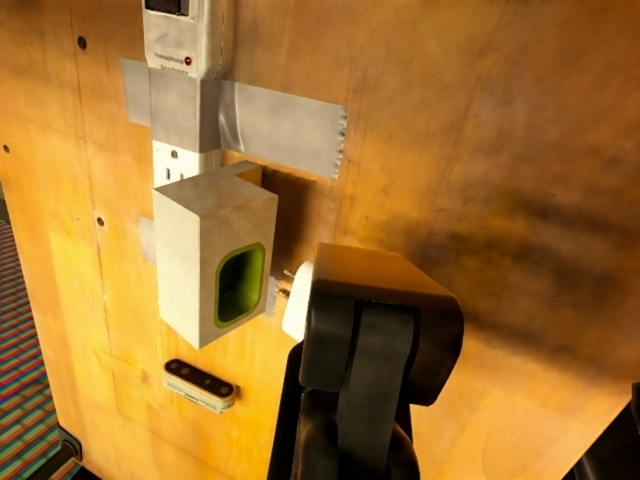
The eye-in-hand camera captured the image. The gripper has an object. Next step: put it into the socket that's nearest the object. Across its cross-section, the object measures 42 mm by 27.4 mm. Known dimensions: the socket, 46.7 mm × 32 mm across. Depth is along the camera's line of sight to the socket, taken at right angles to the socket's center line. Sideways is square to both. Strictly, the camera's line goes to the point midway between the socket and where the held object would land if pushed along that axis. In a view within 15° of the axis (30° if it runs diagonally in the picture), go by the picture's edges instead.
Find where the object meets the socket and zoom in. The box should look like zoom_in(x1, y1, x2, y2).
zoom_in(110, 130, 350, 370)
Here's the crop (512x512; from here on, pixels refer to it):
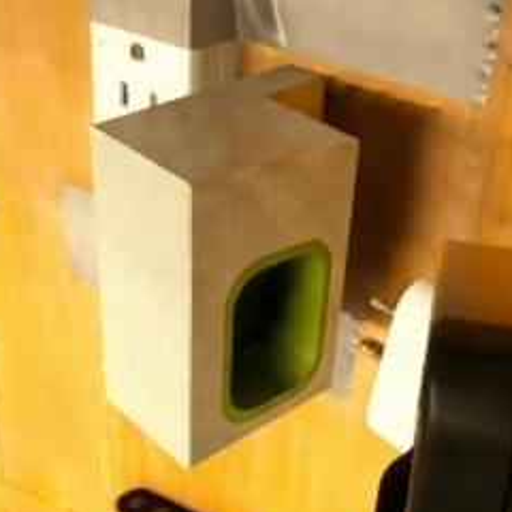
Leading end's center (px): (368, 319)
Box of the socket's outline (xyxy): [230, 253, 324, 409]
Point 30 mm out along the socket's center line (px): (354, 385)
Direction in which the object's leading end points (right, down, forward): [-0.77, -0.39, 0.50]
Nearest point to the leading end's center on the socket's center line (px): (350, 382)
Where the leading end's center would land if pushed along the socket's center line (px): (293, 272)
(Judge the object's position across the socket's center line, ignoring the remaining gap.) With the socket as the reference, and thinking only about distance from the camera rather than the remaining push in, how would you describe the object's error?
Closer to the camera than the target
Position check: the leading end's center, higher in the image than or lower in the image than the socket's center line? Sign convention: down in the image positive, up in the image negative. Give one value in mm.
-15.9
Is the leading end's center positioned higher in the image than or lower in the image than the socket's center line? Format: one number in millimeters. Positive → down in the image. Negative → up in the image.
-15.9
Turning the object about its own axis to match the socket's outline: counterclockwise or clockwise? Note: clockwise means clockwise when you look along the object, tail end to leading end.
Counterclockwise
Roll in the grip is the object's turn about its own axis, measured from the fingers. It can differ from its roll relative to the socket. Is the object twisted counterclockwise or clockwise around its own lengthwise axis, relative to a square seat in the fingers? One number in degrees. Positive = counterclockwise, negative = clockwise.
-9.6
